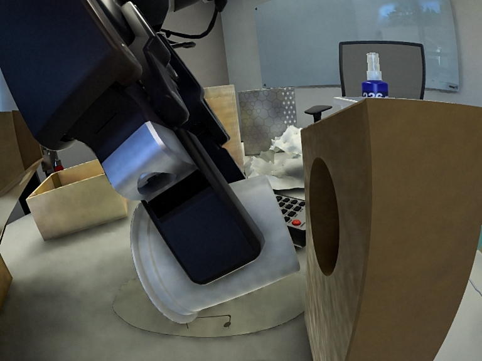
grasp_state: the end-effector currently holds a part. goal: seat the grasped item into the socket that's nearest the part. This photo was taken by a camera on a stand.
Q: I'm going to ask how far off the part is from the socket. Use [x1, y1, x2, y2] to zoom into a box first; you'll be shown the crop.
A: [160, 60, 420, 320]
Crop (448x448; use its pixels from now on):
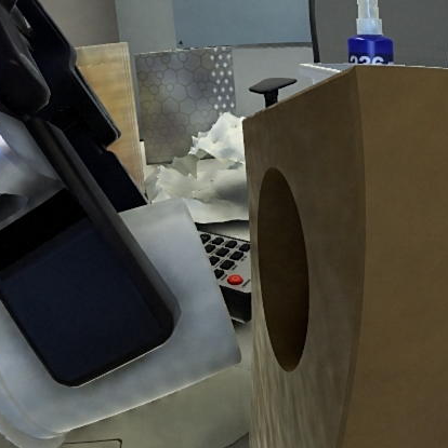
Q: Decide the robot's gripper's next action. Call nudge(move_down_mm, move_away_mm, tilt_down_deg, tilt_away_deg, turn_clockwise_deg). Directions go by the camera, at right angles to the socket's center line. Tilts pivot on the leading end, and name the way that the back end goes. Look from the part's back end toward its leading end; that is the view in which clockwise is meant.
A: nudge(-0.4, -0.1, -16, -2, 0)
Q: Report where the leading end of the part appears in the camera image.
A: (212,278)
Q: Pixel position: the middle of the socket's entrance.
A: (277,270)
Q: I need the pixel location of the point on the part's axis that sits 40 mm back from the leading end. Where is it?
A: (38,337)
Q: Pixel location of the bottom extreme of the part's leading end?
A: (241,360)
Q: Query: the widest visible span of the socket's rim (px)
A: 206 px
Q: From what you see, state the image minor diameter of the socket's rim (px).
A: 49 px
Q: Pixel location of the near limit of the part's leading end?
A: (216,278)
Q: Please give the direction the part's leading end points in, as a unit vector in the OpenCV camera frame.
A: [0.93, -0.35, -0.07]
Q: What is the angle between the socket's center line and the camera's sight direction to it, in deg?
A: 76.8°
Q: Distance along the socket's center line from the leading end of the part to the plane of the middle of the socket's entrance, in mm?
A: 13.9 mm
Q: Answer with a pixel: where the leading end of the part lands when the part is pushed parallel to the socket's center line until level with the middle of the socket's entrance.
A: (277,271)
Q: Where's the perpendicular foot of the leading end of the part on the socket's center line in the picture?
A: (211,276)
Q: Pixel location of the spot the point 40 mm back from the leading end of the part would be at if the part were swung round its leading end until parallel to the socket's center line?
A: (27,288)
